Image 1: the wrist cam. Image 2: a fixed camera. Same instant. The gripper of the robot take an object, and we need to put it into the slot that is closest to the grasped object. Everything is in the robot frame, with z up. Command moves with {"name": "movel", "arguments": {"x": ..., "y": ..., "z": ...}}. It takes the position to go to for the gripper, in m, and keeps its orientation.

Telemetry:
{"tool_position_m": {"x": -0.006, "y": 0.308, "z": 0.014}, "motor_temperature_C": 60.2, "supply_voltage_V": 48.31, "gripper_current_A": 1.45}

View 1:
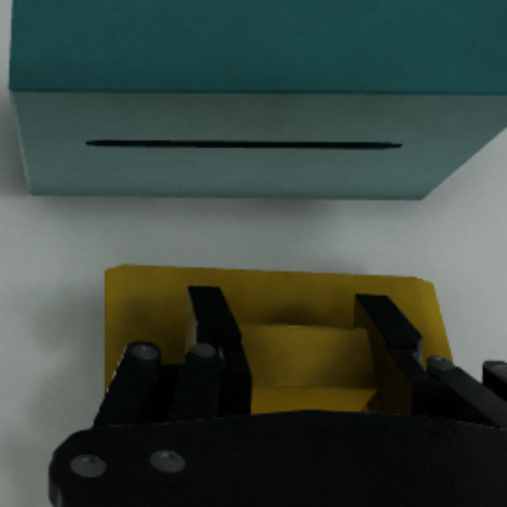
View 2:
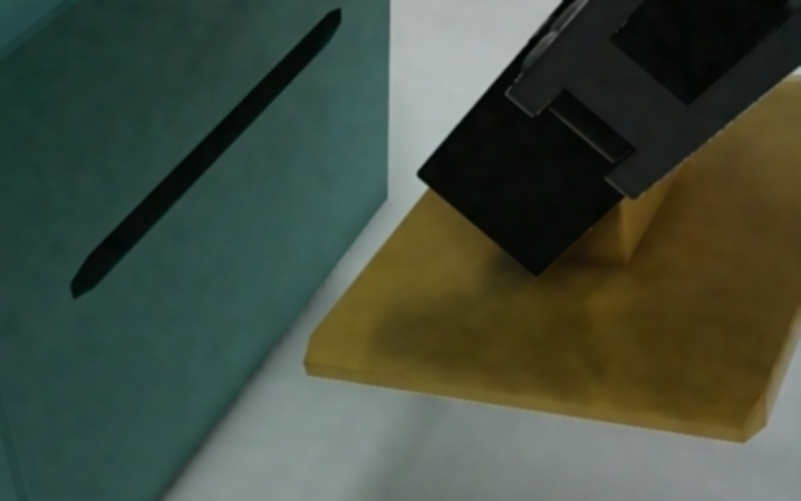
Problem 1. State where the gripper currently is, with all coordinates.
{"x": -0.006, "y": 0.308, "z": 0.014}

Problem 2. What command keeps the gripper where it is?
{"name": "movel", "arguments": {"x": -0.006, "y": 0.308, "z": 0.014}}
